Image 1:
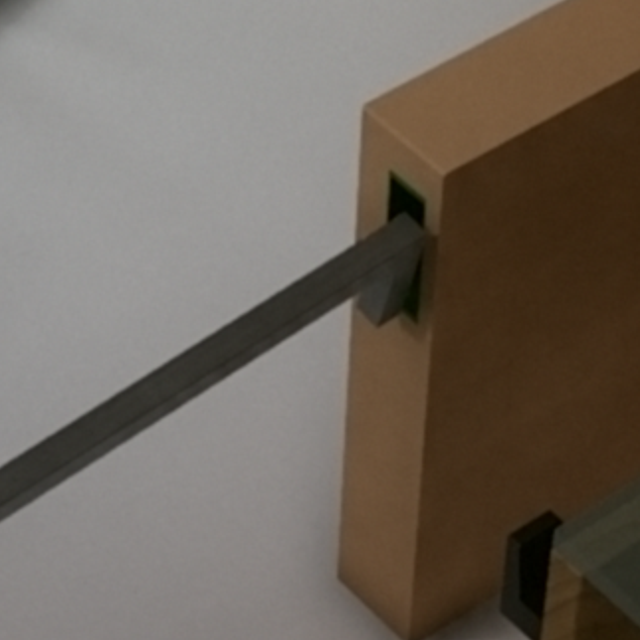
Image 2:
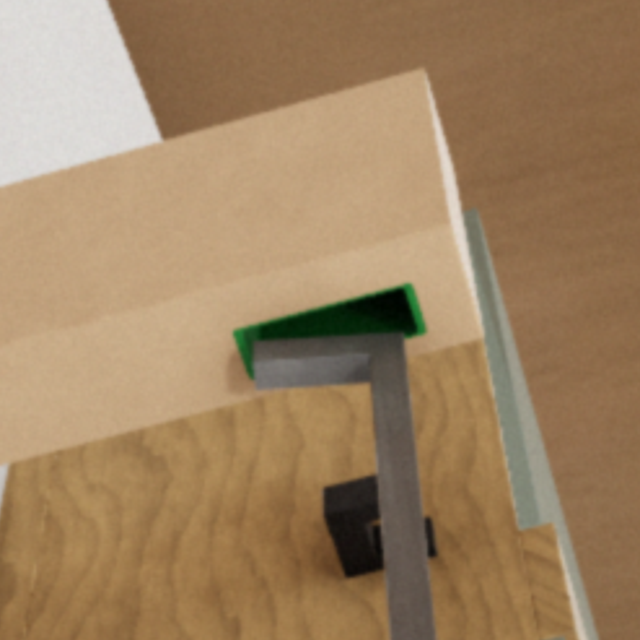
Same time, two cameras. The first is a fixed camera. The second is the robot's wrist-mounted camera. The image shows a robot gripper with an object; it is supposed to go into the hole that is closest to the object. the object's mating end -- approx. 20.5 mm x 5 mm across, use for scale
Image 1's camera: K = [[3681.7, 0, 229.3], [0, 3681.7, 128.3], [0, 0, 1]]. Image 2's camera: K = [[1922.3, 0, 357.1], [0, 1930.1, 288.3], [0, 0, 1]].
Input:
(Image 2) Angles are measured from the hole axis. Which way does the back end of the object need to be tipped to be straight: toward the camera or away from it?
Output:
The back end needs to be tipped toward the camera.
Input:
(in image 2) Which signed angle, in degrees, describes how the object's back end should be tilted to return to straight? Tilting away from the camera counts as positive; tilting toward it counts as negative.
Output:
-3°
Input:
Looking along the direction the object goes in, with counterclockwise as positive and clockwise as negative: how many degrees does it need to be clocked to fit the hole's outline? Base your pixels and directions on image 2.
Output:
13°
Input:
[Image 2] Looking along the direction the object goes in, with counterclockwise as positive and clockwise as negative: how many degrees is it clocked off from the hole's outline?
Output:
-13°
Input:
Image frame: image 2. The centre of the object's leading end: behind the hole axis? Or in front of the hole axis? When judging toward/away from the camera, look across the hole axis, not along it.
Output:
Behind
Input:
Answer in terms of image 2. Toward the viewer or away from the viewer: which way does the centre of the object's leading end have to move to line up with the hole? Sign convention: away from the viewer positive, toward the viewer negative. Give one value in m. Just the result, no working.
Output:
-0.0020
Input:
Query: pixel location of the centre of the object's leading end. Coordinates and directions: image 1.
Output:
(403, 262)
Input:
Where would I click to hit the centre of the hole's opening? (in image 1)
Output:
(403, 247)
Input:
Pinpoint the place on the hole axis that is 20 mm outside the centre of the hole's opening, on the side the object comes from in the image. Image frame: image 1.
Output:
(296, 306)
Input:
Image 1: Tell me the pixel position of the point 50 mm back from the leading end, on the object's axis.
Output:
(141, 430)
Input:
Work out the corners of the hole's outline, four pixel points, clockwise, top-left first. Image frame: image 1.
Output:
(390, 175), (424, 204), (416, 318), (383, 289)
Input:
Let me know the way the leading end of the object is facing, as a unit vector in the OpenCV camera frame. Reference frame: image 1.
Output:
[0.75, -0.45, 0.49]
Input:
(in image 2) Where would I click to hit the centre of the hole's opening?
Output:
(330, 331)
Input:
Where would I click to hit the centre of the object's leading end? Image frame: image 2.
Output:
(329, 350)
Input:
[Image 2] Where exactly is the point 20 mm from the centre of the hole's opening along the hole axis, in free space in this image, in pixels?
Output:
(334, 412)
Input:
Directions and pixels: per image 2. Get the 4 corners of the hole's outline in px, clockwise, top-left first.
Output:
(240, 330), (404, 286), (418, 333), (257, 376)
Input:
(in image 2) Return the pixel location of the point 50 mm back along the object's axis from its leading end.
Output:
(341, 600)
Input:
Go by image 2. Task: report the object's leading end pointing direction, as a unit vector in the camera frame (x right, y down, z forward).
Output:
[-0.04, -0.54, 0.84]
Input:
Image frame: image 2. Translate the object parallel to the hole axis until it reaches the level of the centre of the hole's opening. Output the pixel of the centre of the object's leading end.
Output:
(329, 344)
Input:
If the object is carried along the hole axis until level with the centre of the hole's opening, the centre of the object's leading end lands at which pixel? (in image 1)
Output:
(411, 258)
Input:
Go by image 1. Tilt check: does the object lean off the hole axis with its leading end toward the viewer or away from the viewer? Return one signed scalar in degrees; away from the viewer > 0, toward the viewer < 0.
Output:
1
